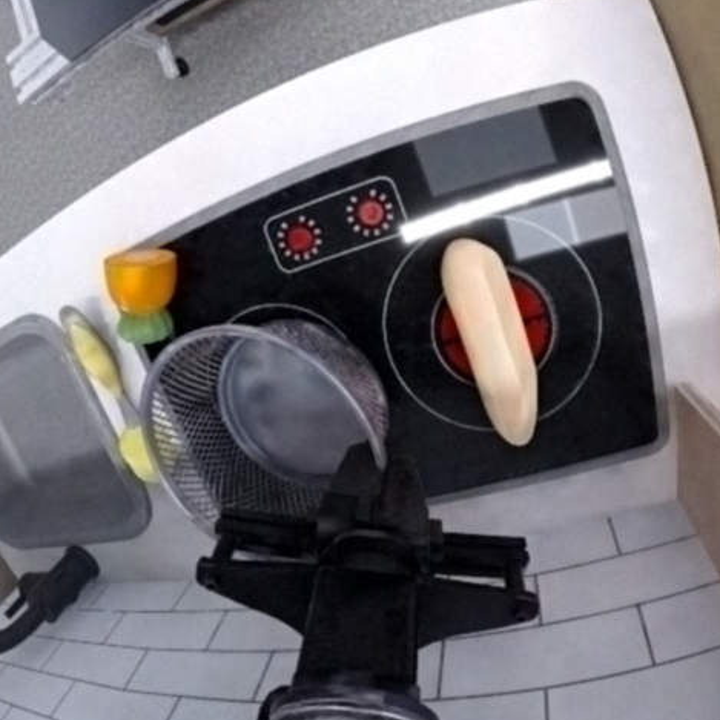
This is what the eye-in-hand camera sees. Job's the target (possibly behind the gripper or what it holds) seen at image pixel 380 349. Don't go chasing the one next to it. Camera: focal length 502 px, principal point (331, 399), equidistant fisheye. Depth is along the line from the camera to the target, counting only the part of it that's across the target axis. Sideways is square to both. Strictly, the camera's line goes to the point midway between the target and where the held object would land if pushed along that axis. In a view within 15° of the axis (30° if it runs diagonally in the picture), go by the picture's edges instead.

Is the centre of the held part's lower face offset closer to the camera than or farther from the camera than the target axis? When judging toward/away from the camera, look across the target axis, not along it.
Farther

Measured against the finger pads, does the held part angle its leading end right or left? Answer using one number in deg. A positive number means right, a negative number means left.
+12

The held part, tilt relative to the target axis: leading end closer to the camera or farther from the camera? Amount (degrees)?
6° closer
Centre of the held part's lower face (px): (301, 405)
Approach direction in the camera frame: [0.23, -0.40, 0.89]
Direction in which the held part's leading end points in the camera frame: [0.35, -0.43, 0.83]
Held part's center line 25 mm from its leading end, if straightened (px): (284, 429)
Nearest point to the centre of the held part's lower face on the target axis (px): (370, 372)
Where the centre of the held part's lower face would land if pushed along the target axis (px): (318, 380)
